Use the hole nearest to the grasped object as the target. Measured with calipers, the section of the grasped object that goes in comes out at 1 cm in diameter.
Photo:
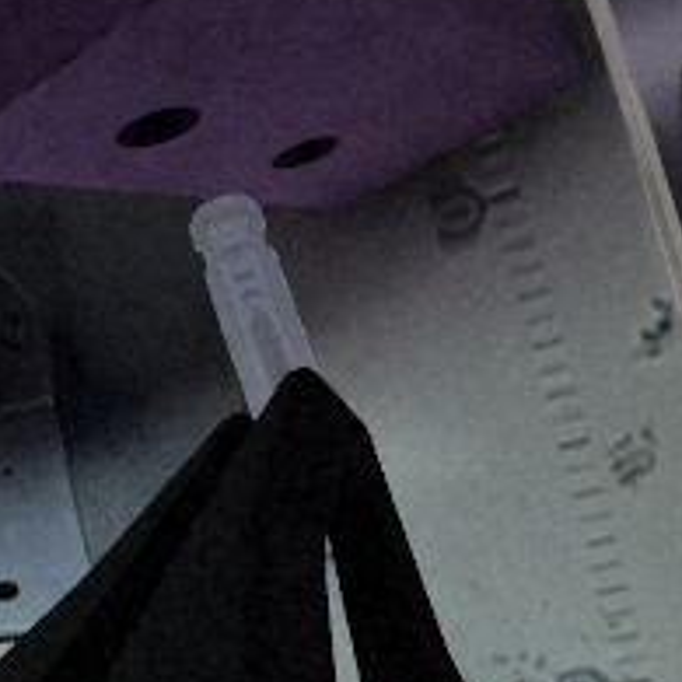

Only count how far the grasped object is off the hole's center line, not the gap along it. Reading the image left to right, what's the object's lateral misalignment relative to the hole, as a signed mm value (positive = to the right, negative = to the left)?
+4.6 mm
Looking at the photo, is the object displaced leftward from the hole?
No
